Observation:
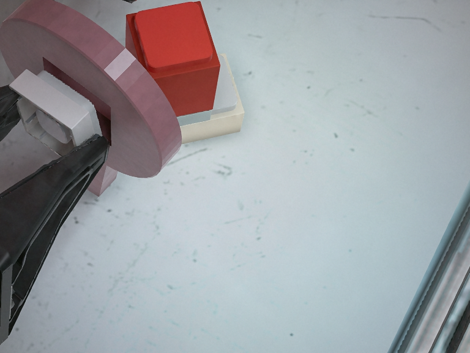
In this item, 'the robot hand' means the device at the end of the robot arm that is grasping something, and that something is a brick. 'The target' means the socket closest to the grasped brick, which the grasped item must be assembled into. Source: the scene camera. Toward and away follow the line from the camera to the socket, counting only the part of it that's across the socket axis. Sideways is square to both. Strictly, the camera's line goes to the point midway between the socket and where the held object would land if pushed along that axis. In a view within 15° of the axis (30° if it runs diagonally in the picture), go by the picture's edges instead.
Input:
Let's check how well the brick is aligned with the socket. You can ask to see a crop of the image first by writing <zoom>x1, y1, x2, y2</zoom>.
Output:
<zoom>10, 20, 170, 180</zoom>
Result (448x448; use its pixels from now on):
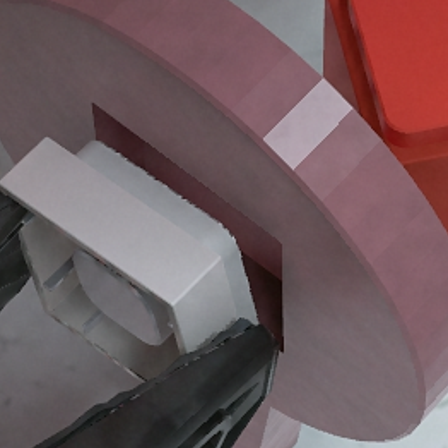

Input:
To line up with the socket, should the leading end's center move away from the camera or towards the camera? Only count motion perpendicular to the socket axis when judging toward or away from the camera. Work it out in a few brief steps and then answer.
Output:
Leading end at (177, 238), socket at (190, 231)
Gap along the axis ≈ 2.5 mm
Pushed straight in, it lands at (190, 225)
Its miss has a component of 3.7 px towards the camera
Scale that way ≈ 2.51 px/mm
Offset = 3.7 / 2.51 = 1.5 mm
So: away

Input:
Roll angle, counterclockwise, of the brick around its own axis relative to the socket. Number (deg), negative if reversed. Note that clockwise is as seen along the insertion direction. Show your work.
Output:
Across its leading end, its midline runs from (105, 188) to (251, 289)
Matched to the socket, that would run from (103, 179) to (253, 297)
So it's rolled about 9° counterclockwise
So: 9

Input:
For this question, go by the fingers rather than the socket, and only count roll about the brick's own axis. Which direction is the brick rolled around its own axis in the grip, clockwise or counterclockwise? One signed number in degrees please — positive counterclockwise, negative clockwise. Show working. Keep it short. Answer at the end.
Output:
Across its leading end, its midline runs from (105, 188) to (251, 289)
Square in the fingers, that would run from (103, 179) to (253, 298)
So it's rolled about 10° counterclockwise
So: 10

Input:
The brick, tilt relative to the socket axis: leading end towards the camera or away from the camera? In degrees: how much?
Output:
towards, 1°

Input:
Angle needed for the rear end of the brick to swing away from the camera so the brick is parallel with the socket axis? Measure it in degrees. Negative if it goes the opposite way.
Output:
-1

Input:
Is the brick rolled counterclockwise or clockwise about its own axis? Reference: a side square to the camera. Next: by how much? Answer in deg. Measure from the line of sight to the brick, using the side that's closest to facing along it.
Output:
counterclockwise, 31°

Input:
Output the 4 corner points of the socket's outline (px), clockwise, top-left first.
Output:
(91, 101), (281, 242), (283, 354), (106, 220)

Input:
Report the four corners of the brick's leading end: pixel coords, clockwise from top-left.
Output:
(86, 129), (236, 232), (266, 343), (123, 243)

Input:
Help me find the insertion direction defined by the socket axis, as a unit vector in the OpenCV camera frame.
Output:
[0.61, -0.70, 0.38]

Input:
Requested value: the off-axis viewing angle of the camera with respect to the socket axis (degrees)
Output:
70°

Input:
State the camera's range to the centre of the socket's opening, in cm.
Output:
43.0 cm

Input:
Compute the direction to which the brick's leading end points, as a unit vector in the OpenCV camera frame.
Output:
[0.62, -0.69, 0.37]

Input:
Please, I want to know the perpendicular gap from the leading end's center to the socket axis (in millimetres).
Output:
1.6 mm
